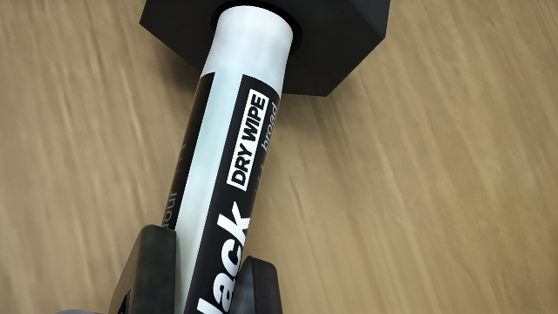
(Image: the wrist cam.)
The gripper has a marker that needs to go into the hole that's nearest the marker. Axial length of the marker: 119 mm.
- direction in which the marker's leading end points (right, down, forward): [0.20, -0.91, 0.37]
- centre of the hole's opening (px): (256, 31)
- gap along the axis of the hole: 4 mm
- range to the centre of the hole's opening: 16.2 cm

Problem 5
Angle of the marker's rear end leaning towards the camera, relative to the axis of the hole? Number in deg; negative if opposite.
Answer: -5
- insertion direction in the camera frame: [0.18, -0.88, 0.45]

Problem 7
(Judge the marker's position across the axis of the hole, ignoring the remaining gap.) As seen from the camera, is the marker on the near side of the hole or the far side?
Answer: near

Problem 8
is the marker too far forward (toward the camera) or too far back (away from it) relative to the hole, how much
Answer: too far forward, 6 mm
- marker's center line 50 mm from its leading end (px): (206, 222)
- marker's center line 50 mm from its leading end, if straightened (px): (208, 216)
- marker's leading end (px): (256, 27)
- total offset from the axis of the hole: 6 mm
